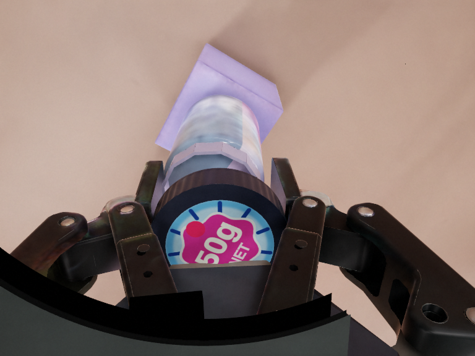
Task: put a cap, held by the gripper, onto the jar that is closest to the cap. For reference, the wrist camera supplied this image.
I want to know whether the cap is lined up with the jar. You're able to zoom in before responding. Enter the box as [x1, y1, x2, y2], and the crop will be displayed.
[60, 50, 310, 300]
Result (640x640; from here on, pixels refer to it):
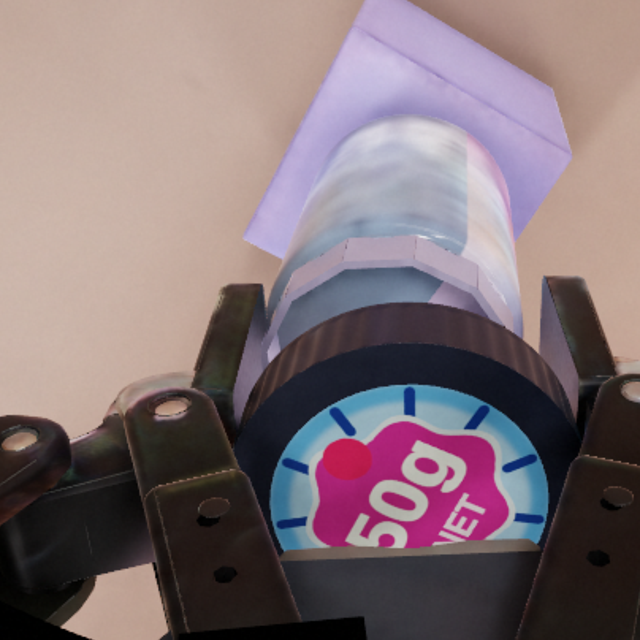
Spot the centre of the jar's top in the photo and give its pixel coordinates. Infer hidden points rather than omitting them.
[389, 374]
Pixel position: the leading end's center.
[409, 455]
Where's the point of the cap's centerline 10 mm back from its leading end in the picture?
[409, 492]
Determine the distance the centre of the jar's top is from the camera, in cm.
16.9 cm
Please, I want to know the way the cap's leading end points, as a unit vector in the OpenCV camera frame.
[-0.04, -0.42, 0.90]
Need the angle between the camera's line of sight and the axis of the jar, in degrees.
32°
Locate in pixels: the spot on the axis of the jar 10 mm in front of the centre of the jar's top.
[385, 406]
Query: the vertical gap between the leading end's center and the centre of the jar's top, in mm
23.7 mm
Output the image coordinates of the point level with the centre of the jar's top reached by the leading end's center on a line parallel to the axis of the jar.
[415, 373]
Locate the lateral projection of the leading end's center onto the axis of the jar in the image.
[379, 455]
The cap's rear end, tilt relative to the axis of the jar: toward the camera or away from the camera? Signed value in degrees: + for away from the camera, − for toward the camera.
-4
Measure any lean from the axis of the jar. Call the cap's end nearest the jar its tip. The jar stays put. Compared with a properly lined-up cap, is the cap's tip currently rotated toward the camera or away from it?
The tip is rotated 4° away from the camera.
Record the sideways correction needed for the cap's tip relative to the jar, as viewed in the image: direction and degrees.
Right, 3°
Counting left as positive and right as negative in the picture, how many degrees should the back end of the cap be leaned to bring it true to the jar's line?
3°
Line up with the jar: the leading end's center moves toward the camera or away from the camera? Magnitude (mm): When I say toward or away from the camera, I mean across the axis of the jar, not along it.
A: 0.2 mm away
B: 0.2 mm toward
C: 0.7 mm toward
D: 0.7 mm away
D
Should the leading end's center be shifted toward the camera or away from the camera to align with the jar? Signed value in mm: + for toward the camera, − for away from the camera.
-0.7
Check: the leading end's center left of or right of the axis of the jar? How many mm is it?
Right, 4.5 mm
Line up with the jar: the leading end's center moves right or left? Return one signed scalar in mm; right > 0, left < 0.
-4.5
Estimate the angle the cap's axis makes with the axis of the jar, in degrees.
5°
